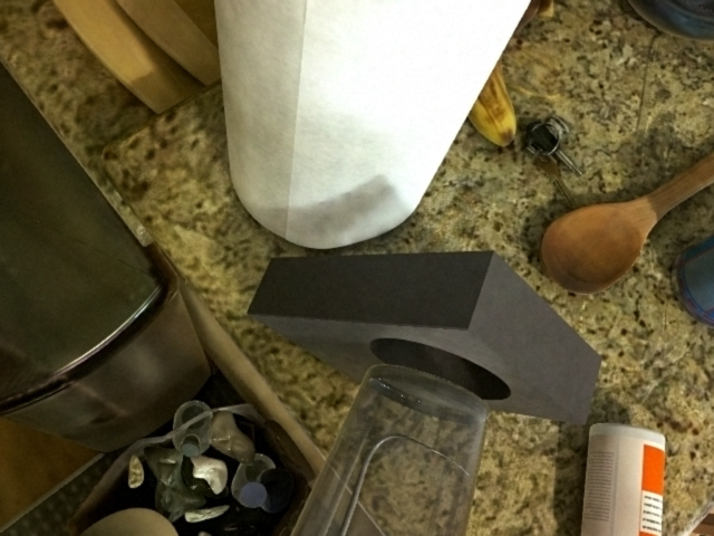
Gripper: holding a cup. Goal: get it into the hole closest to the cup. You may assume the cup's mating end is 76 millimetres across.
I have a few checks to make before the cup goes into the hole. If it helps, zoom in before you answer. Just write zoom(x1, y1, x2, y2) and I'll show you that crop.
zoom(310, 256, 590, 536)
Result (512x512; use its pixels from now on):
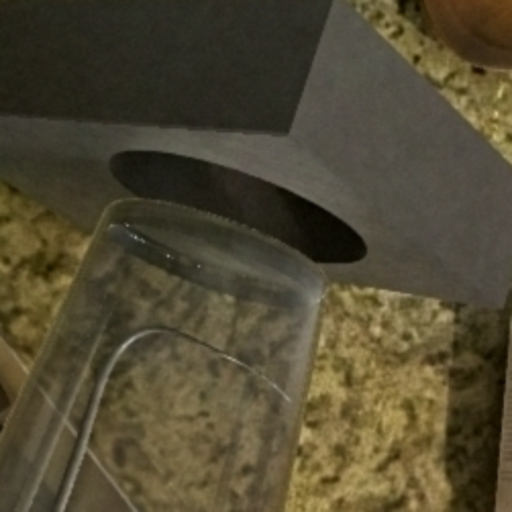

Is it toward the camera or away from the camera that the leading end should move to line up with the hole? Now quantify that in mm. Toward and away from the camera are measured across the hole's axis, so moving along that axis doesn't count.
Hard to tell from this view: probably between 12.0 mm toward and 2.0 mm toward. I'd look again from closer, or from another side.

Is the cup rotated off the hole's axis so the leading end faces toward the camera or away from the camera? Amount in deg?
Toward, 0.4°

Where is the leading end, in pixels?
x=217, y=242

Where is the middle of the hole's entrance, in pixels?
x=234, y=209

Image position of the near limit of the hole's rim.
x=246, y=173

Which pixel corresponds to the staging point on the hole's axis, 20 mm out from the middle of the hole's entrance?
x=213, y=271

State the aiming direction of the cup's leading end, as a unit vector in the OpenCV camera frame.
[0.34, -0.88, 0.34]

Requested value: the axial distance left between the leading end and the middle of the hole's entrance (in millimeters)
10.3 mm

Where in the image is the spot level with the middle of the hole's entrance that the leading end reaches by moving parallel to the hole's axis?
x=228, y=211
